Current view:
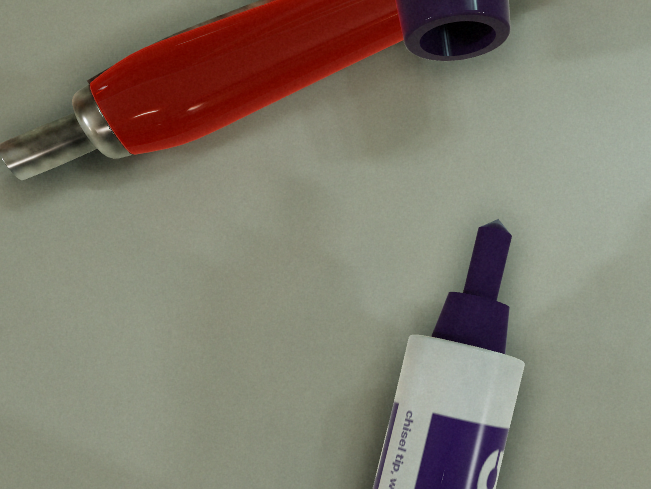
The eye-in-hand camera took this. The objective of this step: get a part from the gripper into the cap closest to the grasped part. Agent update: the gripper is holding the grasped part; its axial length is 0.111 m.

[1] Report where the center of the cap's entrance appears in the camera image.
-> (457, 39)
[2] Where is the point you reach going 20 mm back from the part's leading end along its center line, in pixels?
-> (466, 354)
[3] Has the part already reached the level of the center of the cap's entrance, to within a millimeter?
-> No
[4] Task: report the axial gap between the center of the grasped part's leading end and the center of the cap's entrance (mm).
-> 27.0
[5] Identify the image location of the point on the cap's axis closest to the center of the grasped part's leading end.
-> (482, 224)
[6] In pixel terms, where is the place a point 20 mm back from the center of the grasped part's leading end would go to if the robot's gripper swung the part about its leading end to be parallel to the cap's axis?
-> (516, 357)
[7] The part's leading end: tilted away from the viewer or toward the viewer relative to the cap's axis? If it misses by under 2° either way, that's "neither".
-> Away
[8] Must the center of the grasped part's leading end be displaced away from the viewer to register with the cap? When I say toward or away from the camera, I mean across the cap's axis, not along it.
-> Yes
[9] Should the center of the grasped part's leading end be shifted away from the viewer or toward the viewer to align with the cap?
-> Away
